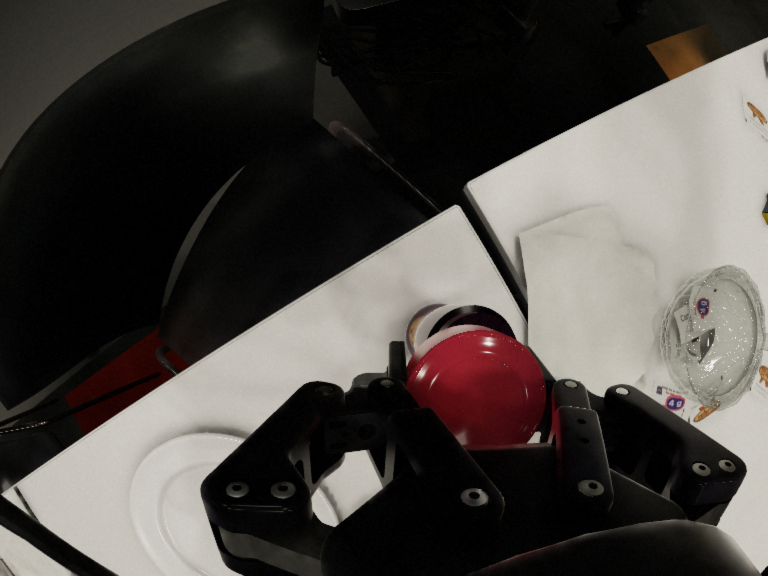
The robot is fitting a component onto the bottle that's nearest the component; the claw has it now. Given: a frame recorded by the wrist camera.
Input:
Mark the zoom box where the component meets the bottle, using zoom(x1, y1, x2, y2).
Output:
zoom(330, 270, 550, 490)
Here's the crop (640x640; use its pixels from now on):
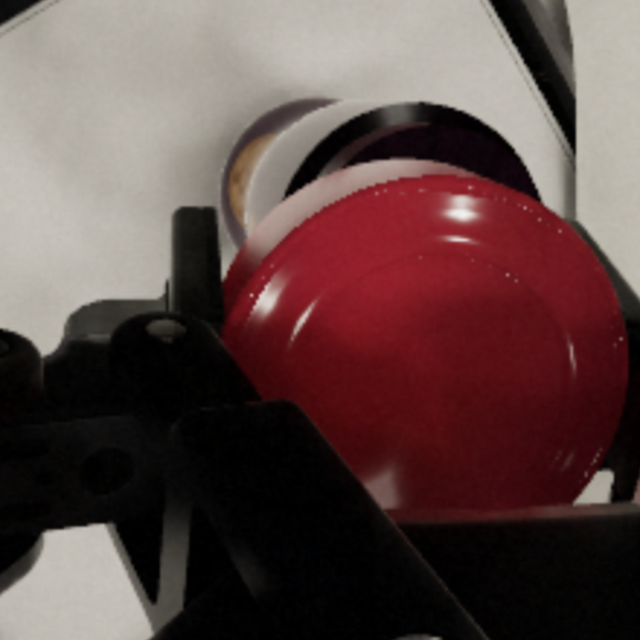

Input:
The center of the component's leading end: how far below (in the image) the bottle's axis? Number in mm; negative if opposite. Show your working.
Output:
Leading end at (396, 344), bottle at (431, 252)
Gap along the axis ≈ 35.3 mm
Pushed straight on, it lands at (341, 297)
Its miss has a component of 41.2 px down in the image
Scale that way ≈ 6.03 px/mm
Offset = 41.2 / 6.03 = 6.8 mm
Final answer: +6.8

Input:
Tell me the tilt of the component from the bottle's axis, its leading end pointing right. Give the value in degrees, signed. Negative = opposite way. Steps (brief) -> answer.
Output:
Leading end at (396, 344)
20 mm back along its center line: (427, 387)
If it were straight, that would be at (439, 381)
The difference has a component of 11.0 px left
At about 8.24 px/mm, that's 11.0 / 8.24 = 1.3 mm
Its rear end leans asin(1.3 / 20) = 4° that way, so its leading end points right
Final answer: +4

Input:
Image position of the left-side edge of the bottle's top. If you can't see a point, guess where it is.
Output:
(304, 256)

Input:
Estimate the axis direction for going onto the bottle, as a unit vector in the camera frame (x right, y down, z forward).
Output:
[-0.05, 0.03, 1.00]

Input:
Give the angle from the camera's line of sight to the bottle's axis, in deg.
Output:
18 deg

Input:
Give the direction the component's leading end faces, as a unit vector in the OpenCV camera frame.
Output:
[0.02, 0.00, 1.00]
